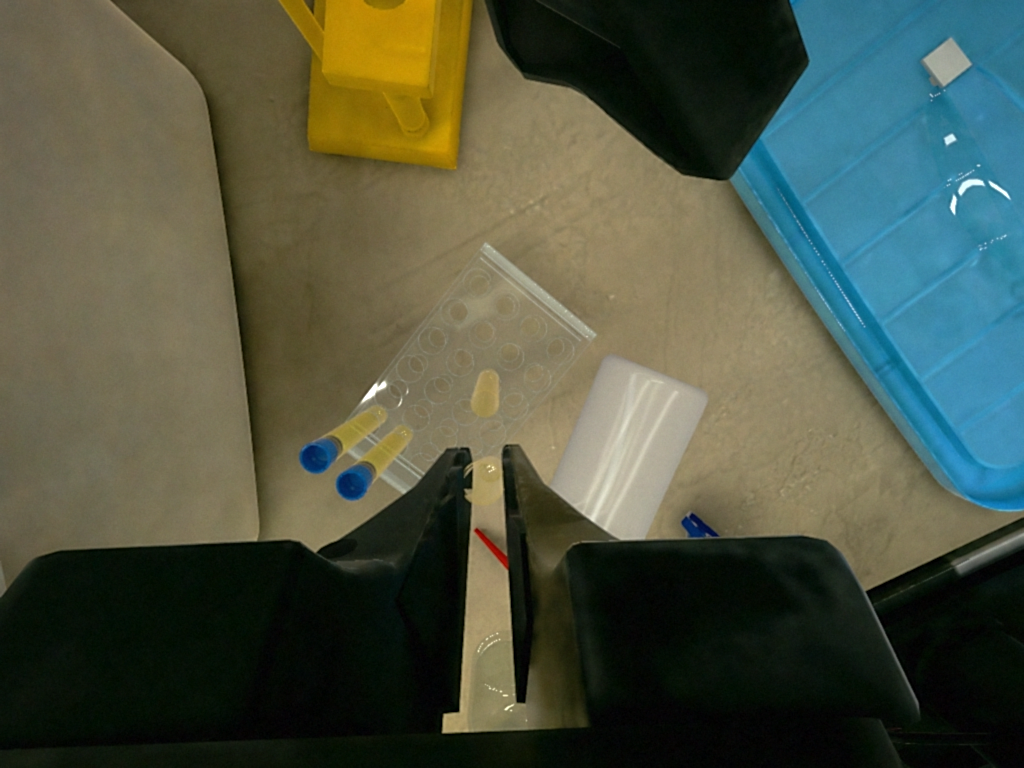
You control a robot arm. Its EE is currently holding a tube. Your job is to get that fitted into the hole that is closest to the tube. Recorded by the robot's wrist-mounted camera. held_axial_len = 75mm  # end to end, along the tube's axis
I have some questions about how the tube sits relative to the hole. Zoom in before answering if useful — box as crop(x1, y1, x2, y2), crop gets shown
crop(390, 380, 550, 540)
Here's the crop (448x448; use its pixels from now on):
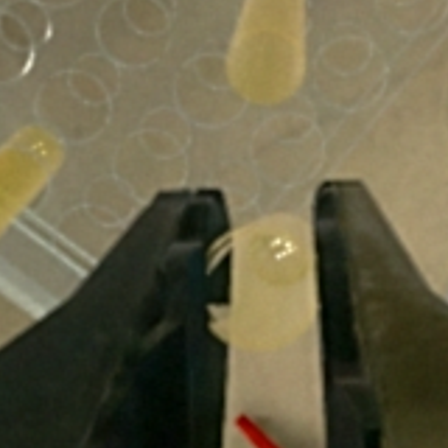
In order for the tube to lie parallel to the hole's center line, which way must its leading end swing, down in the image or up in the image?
Up
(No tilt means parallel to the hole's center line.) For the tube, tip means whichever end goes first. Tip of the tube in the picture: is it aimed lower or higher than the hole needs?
lower
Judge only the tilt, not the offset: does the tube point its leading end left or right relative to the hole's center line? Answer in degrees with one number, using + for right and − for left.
+0.6
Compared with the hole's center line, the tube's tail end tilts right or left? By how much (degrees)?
Left, 0.6°
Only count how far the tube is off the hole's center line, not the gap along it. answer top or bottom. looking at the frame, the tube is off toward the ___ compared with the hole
bottom
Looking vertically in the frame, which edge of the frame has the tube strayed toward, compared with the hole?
The bottom edge
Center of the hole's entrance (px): (287, 150)
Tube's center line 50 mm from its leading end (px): (269, 271)
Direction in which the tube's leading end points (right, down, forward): [-0.01, 0.13, 0.99]
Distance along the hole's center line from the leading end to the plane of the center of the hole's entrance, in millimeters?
Unclear when looking along the axis: roughly 40 to 67 mm. A look from the side would help.
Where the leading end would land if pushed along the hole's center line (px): (287, 163)
